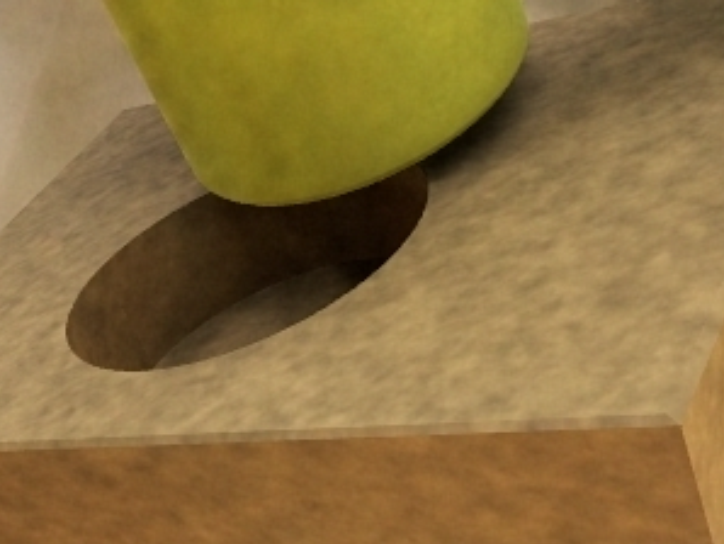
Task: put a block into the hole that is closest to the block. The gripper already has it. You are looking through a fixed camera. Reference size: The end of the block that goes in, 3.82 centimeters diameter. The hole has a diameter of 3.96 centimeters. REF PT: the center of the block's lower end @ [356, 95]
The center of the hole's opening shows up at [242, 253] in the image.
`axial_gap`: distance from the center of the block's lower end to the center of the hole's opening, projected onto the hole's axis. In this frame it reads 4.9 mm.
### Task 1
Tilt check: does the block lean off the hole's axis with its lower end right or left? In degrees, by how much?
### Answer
2° right
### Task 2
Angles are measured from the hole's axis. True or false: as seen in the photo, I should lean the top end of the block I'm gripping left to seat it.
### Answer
False
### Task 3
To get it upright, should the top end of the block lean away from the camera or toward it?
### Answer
away
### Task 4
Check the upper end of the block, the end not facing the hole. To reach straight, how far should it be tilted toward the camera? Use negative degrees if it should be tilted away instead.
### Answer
-7°
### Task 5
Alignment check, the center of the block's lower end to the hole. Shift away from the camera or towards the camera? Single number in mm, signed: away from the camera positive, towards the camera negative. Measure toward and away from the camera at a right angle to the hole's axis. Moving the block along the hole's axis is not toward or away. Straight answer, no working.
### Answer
-14.2
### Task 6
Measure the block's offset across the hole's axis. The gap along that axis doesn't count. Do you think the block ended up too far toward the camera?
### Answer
No
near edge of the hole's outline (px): [266, 338]
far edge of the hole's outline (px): [223, 185]
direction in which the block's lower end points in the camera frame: [0.37, 0.62, 0.69]
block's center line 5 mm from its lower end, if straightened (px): [339, 50]
